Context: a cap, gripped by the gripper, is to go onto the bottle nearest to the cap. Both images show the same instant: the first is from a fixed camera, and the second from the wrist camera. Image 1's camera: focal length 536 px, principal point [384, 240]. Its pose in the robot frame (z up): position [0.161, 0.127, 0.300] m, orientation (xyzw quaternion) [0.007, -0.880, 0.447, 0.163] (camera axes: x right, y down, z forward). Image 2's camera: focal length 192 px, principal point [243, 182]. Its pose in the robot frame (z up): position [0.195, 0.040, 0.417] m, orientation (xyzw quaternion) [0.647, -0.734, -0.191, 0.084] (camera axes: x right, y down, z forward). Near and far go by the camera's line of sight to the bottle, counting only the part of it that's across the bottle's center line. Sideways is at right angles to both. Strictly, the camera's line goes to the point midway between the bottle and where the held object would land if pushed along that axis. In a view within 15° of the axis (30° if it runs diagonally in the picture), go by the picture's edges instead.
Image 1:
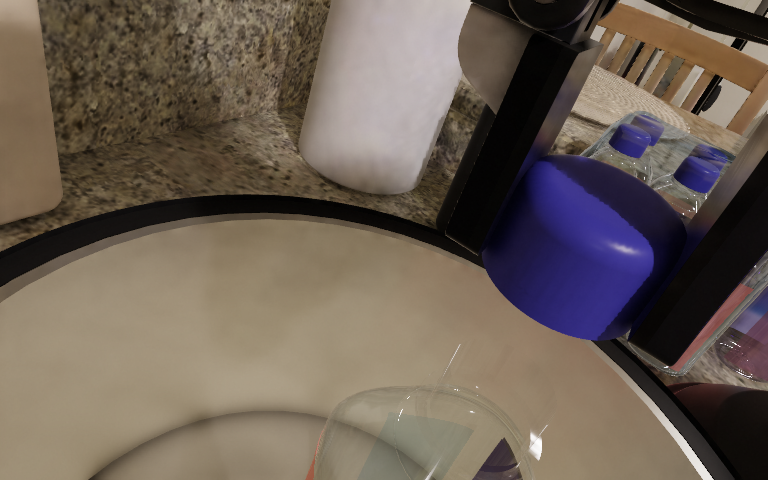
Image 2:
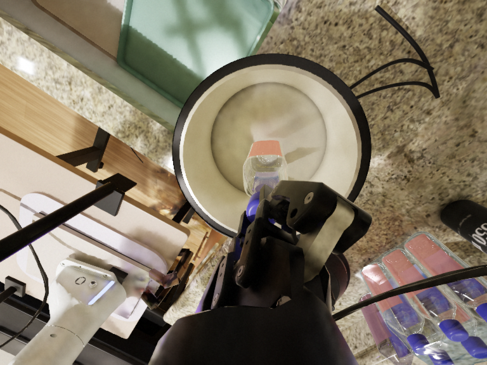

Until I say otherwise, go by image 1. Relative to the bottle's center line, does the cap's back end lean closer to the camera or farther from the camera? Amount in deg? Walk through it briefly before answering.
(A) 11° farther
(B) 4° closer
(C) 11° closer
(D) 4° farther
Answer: If it were straight, the cap would be seen about 61° from end-on
It's seen about 57° from end-on
Its back end leans 61 - 57 = 4° closer to the camera, so its leading end points farther from the camera
=> B
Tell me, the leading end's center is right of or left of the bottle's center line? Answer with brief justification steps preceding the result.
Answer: Leading end at [557, 277], bottle at [503, 381]
Gap along the axis ≈ 30.3 mm
Pushed straight on, it lands at [494, 378]
Its miss has a component of 9.5 px left
Scale that way ≈ 4.7 px/mm
Offset = 9.5 / 4.7 = 2.0 mm
=> left
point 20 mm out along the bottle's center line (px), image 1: [544, 318]
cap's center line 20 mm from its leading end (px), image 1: [611, 194]
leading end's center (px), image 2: [264, 205]
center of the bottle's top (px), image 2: [264, 193]
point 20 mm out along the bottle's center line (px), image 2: [264, 202]
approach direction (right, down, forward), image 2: [0.12, -0.39, 0.91]
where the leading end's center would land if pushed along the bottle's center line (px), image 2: [264, 192]
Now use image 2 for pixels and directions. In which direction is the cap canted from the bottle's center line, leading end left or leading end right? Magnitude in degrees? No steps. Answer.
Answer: right, 4°
